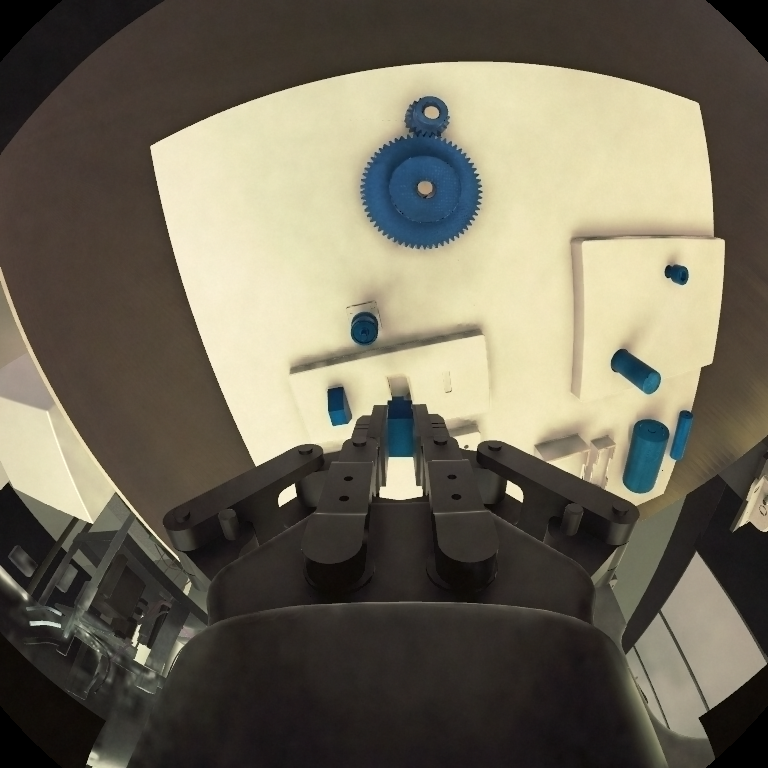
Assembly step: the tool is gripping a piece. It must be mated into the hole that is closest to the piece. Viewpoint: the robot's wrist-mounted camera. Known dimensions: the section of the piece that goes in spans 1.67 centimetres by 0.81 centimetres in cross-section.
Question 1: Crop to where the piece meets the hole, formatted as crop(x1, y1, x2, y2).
crop(340, 350, 450, 460)
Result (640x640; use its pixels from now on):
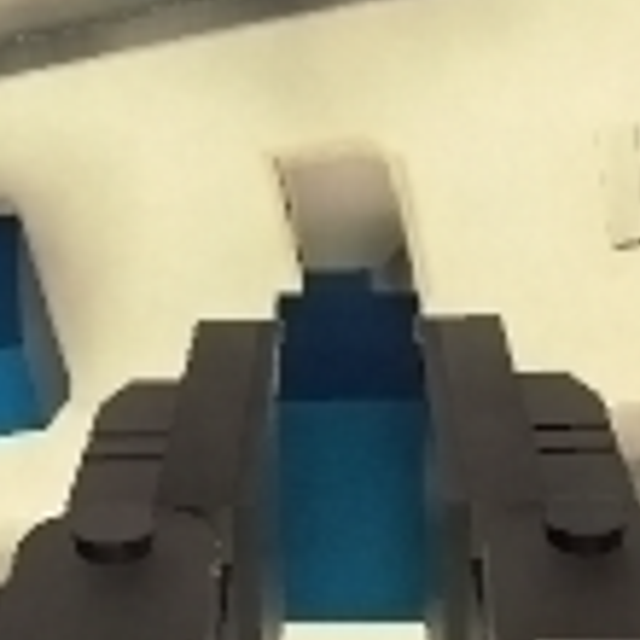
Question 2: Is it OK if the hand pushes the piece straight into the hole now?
Not yet. Tilt the piece's tail end 3.9° to the right, pivoting on its leading end. Roll it 10.0° anticlockwise, as seen from its tail end. Move the piece 1.9 mm to the right and 2.8 mm further from the camera. Then guide it straight in.
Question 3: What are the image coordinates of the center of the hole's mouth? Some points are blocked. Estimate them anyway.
(350, 237)
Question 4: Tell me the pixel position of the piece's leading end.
(349, 353)
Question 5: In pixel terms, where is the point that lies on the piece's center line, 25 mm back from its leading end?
(353, 512)
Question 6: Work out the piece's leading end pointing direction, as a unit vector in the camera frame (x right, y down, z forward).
[0.03, -0.42, 0.91]
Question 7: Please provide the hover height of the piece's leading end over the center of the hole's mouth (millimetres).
27.2 mm
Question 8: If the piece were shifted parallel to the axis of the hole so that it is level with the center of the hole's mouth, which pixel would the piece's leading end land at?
(326, 215)
